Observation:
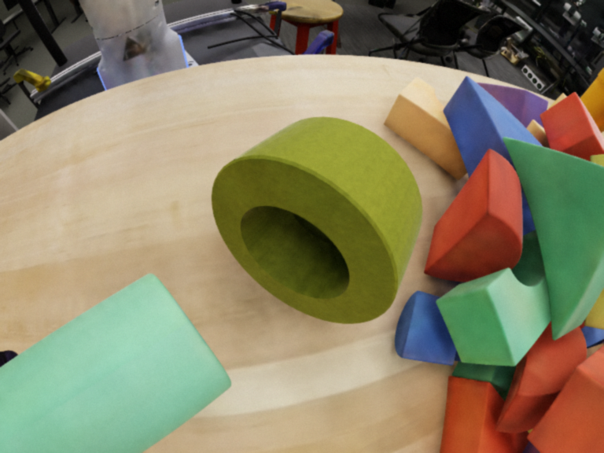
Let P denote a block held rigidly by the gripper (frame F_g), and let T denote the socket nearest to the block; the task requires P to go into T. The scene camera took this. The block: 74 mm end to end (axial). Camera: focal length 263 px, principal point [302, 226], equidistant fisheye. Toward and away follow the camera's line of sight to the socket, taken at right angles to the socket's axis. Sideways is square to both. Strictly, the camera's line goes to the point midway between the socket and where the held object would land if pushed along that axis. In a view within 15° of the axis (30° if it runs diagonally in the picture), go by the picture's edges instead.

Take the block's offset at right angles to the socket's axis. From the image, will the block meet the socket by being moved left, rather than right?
No
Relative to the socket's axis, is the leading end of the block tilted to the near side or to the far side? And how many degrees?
far side, 2°
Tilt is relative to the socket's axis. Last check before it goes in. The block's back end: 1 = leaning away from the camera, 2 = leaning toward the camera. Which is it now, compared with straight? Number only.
2
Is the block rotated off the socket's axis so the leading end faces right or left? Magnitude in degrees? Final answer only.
right, 12°
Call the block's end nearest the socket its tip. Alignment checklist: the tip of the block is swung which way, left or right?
right
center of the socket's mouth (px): [289, 257]
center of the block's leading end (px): [188, 330]
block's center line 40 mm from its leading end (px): [74, 406]
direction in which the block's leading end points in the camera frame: [0.65, -0.43, 0.63]
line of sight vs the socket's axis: 59°
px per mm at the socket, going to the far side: 1.7
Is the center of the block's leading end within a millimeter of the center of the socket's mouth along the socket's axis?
no
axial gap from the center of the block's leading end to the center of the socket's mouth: 36.7 mm
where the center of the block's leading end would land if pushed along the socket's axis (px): [267, 243]
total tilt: 12°
